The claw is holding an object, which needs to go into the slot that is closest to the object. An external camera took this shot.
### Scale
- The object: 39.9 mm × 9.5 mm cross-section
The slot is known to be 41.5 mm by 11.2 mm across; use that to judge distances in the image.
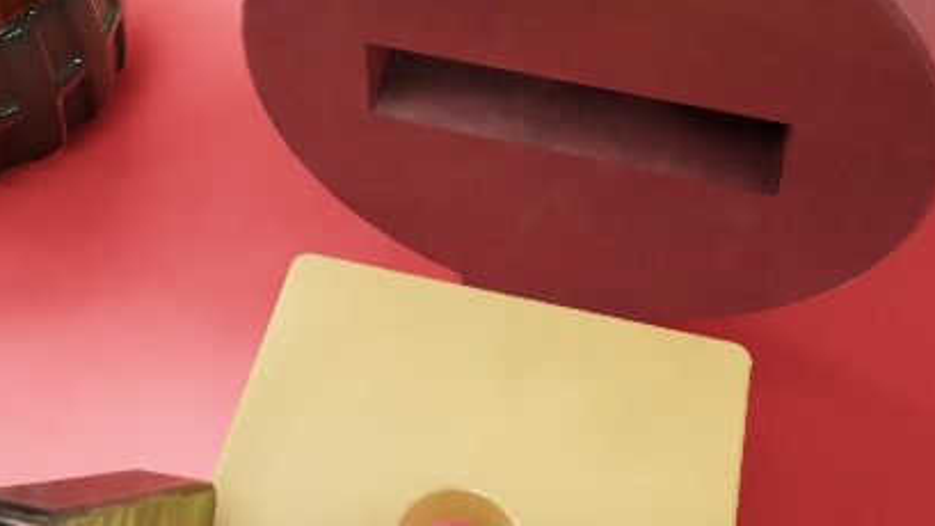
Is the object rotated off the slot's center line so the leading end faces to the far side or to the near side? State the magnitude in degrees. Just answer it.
5 deg to the far side

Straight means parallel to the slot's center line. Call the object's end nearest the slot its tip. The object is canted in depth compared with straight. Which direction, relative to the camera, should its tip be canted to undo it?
Toward the camera

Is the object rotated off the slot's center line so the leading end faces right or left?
Left

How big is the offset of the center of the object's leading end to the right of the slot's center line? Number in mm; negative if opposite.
0.2

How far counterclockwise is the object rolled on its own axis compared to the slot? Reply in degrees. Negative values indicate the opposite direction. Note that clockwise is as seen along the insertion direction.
-1

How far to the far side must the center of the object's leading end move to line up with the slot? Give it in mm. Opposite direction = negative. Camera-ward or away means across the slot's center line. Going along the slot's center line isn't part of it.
0.2

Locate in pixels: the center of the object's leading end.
(512, 327)

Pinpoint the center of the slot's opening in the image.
(568, 118)

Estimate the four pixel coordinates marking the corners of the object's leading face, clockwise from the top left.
(296, 248), (753, 344), (735, 409), (299, 312)

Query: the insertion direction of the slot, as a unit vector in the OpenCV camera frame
[0.33, -0.72, 0.61]

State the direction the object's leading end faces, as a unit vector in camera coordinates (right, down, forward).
[0.30, -0.66, 0.69]

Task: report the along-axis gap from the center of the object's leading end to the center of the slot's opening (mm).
24.9

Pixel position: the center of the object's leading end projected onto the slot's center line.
(510, 328)

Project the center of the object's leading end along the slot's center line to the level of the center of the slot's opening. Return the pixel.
(569, 117)
